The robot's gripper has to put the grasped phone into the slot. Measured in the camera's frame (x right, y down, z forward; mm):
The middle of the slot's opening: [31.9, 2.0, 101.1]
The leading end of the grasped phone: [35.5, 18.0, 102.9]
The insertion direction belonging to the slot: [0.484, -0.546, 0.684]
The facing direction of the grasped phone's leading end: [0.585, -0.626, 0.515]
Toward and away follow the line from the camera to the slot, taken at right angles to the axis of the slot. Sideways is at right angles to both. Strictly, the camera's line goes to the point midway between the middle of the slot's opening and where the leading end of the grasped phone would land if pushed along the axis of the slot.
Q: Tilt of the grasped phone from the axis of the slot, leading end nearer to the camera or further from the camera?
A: Nearer

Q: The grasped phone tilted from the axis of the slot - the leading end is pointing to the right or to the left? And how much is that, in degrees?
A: 7 degrees right

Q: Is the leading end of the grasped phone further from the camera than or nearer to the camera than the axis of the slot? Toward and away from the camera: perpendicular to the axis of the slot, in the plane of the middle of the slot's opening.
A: Further

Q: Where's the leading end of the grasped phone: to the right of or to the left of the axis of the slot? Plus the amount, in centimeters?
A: 0.8 cm right
